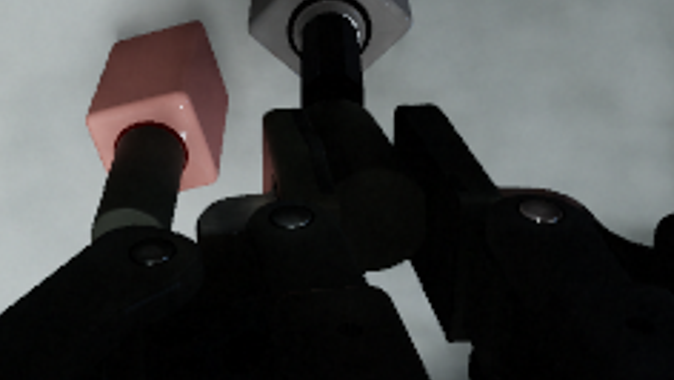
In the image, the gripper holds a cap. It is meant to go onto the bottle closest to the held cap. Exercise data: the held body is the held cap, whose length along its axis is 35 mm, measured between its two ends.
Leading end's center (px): (333, 143)
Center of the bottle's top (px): (332, 101)
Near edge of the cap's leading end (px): (329, 98)
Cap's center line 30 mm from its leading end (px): (367, 209)
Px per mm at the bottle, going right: 5.3
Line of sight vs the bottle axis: 29 degrees
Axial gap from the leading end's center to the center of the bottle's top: 15.6 mm
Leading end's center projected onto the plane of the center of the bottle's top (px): (331, 101)
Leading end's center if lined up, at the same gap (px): (334, 143)
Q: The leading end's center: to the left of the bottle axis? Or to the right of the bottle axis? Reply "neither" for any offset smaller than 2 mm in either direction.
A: neither
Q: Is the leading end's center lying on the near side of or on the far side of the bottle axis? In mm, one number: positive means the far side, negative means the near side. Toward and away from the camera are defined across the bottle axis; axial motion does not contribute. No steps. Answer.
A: -0.1
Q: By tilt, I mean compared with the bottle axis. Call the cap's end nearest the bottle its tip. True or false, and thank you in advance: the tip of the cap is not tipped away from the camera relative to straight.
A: False
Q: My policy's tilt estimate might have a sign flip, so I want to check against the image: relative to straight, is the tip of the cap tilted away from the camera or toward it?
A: The tip is tilted away from the camera.
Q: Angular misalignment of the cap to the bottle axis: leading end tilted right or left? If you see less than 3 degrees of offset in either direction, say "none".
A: Left
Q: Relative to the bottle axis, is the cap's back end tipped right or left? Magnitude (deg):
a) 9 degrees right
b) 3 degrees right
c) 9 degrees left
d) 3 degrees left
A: a
